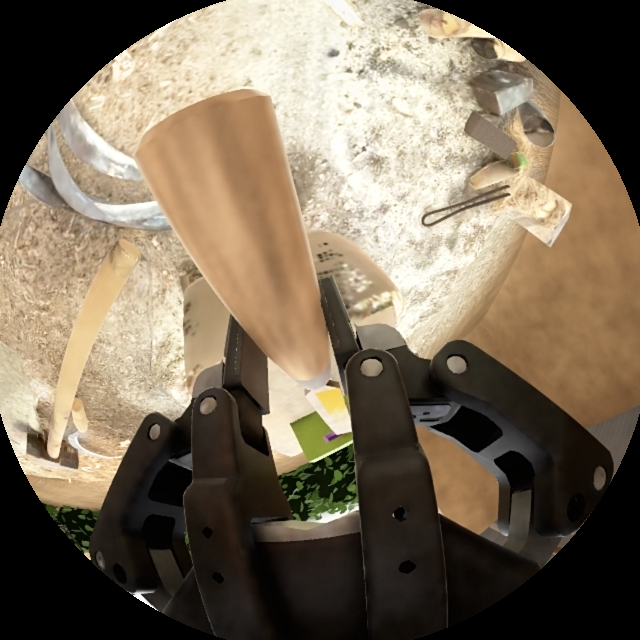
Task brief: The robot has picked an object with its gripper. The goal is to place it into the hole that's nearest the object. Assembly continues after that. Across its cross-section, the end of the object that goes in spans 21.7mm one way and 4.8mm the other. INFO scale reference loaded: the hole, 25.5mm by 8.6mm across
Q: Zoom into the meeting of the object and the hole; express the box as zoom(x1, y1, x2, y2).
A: zoom(290, 390, 390, 490)
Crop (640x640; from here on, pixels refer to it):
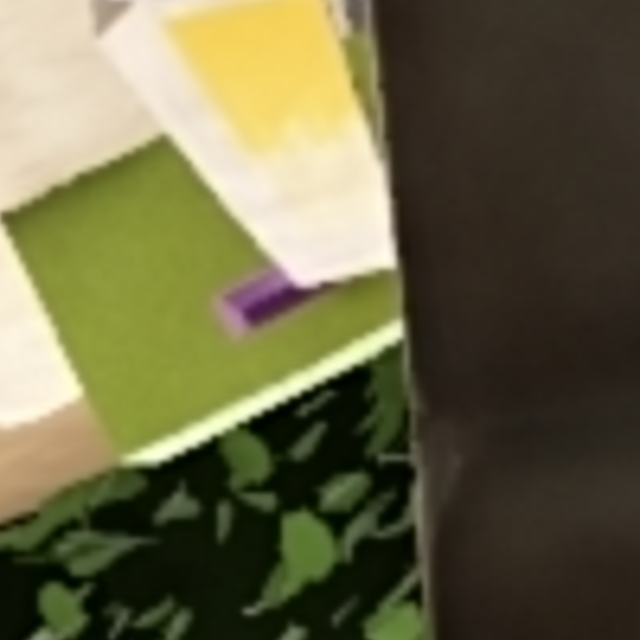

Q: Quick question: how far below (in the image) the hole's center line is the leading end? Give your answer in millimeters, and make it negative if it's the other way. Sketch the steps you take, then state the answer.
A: Leading end at x=349, y=264, hole at x=287, y=285
Gap along the axis ≈ 0.9 mm
Pushed straight in, it lands at x=349, y=265
Its miss has a component of 17.7 px up in the image
Scale that way ≈ 4.79 px/mm
Offset = 17.7 / 4.79 = 3.7 mm
So: -3.7

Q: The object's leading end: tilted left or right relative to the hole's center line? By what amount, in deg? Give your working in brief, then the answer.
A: Leading end at x=349, y=264
50 mm back along its center line: x=325, y=220
If it were straight, that would be at x=332, y=227
The difference has a component of 6.4 px left
At about 5.97 px/mm, that's 6.4 / 5.97 = 1.1 mm
Its tail end leans asin(1.1 / 50) = 1° that way, so its leading end points right
So: right, 1 degree

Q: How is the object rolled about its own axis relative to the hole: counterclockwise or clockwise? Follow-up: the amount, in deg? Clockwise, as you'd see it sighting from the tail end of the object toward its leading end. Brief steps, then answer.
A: Across its leading end, its midline runs from x=298, y=276 to x=401, y=252
Matched to the hole, that would run from x=303, y=289 to x=395, y=239
So it's rolled about 16° clockwise
So: clockwise, 16 degrees

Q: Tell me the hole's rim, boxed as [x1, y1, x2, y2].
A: [221, 237, 354, 333]

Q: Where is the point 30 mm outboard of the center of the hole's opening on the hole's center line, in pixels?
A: x=271, y=267

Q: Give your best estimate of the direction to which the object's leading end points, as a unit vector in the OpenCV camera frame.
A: [0.18, 0.59, 0.79]
